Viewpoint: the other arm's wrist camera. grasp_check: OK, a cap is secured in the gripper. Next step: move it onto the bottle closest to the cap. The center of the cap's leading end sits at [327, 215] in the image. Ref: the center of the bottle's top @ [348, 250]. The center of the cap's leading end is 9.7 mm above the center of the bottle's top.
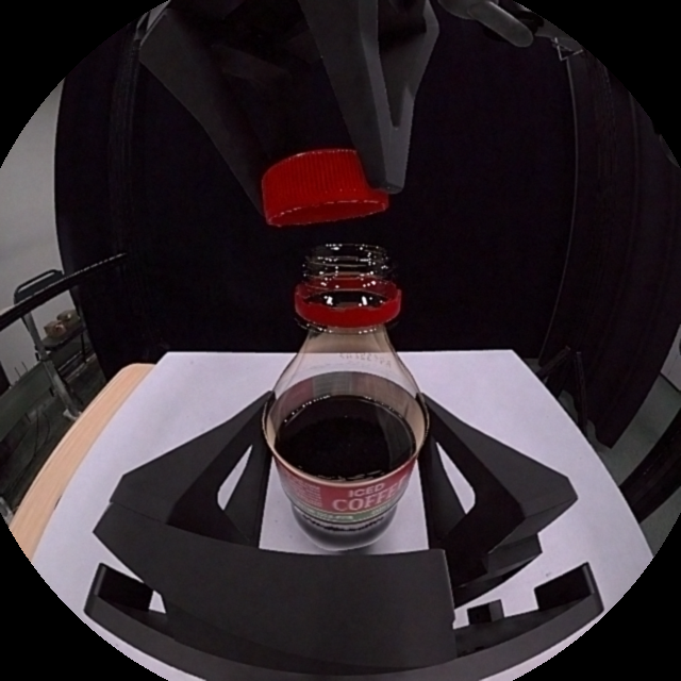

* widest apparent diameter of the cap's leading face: 123 px
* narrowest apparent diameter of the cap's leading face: 18 px
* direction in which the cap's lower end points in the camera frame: [0.13, 0.94, 0.33]
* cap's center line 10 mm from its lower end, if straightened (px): [327, 176]
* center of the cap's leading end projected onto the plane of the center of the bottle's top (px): [328, 253]
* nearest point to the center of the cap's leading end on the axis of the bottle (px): [348, 214]
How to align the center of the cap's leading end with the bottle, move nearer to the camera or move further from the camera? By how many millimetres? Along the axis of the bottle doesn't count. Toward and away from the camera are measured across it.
further, 4.6 mm
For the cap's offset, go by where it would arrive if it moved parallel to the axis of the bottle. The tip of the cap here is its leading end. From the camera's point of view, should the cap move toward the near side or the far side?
Toward the far side.
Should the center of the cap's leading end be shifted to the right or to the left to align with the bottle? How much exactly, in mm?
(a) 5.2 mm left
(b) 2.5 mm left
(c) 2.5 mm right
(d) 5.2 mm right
d
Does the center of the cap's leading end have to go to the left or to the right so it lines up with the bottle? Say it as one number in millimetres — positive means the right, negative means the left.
5.2
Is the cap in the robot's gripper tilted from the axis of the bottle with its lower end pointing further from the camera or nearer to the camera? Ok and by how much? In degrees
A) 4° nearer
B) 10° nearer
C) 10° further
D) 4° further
B
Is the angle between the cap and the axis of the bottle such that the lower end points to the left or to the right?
right
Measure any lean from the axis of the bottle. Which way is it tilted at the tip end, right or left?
right
